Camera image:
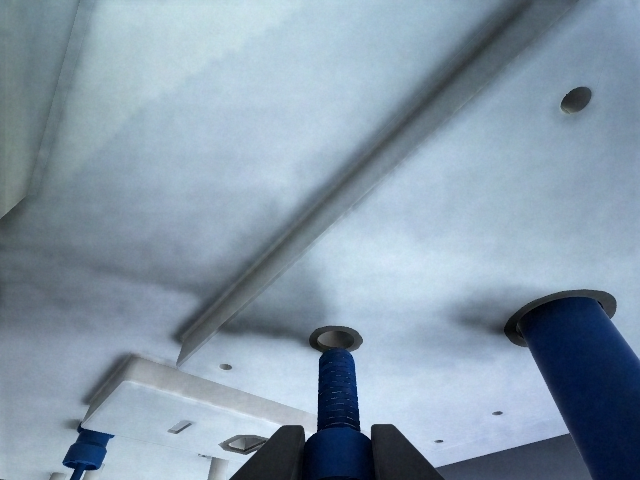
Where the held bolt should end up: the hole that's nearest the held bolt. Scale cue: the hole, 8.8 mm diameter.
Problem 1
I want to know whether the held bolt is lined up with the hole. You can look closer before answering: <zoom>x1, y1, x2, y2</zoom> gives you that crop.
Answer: <zoom>220, 230, 470, 480</zoom>
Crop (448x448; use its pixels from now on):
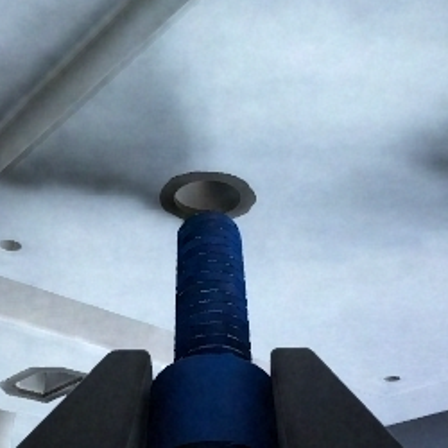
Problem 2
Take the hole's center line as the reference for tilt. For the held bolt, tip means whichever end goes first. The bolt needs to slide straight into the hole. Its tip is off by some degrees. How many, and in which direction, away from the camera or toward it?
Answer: 17 degrees, away from the camera.
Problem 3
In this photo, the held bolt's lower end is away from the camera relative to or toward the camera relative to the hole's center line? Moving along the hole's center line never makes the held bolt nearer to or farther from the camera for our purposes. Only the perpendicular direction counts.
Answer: away
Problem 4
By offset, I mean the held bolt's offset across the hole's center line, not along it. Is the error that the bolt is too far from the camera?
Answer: Yes
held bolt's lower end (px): [209, 235]
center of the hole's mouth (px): [207, 198]
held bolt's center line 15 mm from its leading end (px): [211, 342]
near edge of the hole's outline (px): [206, 180]
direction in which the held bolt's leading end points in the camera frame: [0.03, -0.44, 0.90]
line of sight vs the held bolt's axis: 46°
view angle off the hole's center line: 59°
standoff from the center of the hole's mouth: 0.0043 m
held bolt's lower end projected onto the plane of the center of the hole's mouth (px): [208, 205]
